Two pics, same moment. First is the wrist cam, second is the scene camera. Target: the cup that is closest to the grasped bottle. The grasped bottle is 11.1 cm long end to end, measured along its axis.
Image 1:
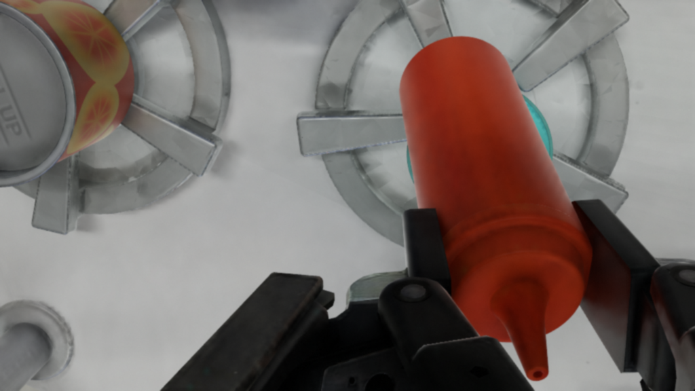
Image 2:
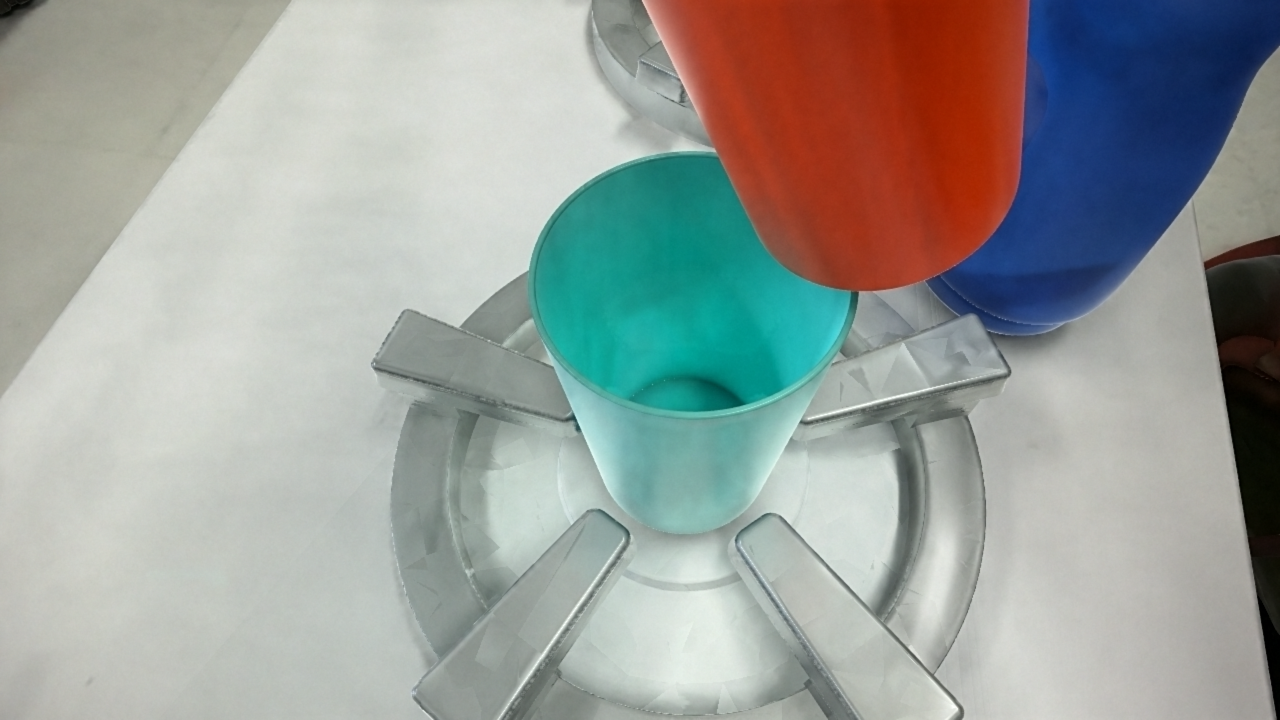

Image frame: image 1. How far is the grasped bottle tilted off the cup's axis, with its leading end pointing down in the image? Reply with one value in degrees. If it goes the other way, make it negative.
-20

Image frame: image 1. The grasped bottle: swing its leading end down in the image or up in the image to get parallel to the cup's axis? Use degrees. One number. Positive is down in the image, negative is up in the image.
20

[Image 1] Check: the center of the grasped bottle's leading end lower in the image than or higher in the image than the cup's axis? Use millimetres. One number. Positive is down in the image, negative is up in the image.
-24

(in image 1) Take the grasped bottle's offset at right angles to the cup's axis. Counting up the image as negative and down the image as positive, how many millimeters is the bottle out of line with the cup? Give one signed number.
-24 mm

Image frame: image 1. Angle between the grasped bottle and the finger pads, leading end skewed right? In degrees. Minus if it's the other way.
-1

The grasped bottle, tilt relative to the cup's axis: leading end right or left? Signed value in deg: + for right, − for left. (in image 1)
-7

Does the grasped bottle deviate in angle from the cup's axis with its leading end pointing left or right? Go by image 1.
left
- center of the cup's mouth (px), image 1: (478, 154)
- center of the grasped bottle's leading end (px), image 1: (455, 88)
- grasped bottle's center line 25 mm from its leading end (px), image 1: (468, 130)
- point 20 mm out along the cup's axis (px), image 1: (483, 170)
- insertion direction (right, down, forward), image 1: [0.10, -0.29, 0.95]
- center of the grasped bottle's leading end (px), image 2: (876, 178)
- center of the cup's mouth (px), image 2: (691, 269)
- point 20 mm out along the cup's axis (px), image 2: (695, 170)
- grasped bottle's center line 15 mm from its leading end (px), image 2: (861, 102)
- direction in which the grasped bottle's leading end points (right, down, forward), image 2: [0.38, 0.39, 0.84]
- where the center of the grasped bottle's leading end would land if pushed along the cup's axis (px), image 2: (857, 234)
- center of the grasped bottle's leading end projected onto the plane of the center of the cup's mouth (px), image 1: (454, 82)

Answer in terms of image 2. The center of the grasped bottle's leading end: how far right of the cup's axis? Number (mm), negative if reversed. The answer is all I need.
23

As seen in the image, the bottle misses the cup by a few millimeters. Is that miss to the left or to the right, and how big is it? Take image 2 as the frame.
To the right, 23 mm
